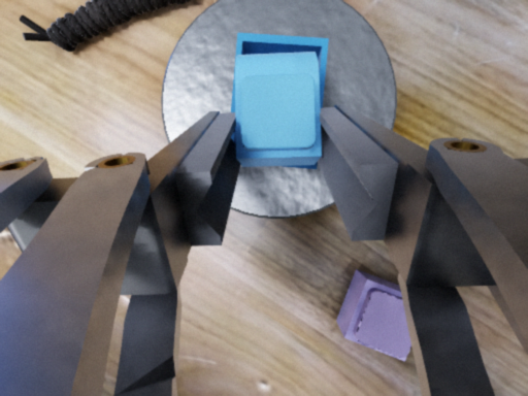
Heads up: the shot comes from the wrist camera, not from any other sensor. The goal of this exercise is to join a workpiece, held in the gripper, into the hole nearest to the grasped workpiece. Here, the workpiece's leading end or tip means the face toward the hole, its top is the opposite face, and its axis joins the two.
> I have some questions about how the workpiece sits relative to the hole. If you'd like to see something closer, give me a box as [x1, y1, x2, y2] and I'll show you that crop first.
[140, 0, 400, 260]
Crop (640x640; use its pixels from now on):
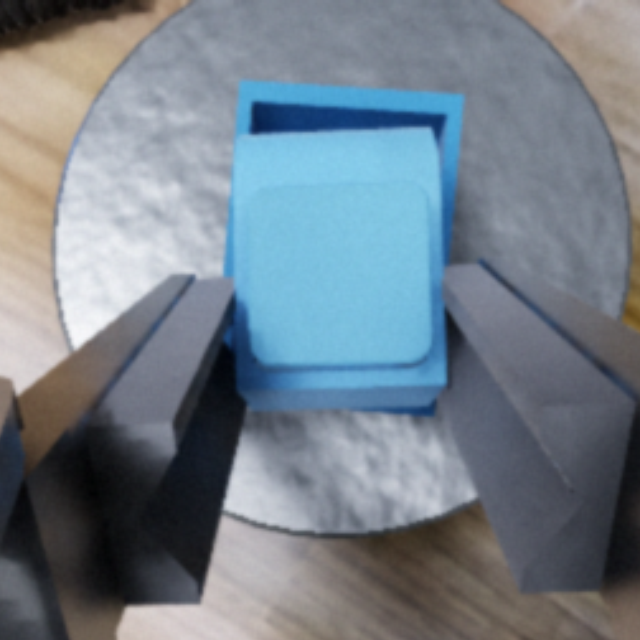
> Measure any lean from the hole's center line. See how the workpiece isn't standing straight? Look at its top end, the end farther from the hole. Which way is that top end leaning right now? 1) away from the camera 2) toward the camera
1
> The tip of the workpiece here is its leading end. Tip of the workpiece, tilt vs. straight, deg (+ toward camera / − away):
3°
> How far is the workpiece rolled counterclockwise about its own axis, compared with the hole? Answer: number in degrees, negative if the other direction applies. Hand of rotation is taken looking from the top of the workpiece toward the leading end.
+6
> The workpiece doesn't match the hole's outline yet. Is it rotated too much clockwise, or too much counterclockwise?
It's rotated too much counterclockwise.
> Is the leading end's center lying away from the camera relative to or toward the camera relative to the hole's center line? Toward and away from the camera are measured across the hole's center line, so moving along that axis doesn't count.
toward
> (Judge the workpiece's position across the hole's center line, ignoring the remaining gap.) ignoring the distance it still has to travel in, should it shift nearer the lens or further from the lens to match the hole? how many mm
further from the lens, 7.8 mm
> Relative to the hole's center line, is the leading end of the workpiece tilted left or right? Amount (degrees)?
0 deg
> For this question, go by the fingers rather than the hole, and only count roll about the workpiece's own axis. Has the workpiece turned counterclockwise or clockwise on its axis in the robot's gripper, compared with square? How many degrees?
1 deg clockwise
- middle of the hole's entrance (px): (336, 248)
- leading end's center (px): (336, 277)
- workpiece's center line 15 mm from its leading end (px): (337, 243)
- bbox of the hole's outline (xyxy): [227, 101, 447, 395]
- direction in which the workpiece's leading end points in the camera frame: [0.04, 0.05, 1.00]
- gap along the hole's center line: 7.4 mm
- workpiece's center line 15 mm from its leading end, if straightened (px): (337, 248)
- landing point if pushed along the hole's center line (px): (336, 289)
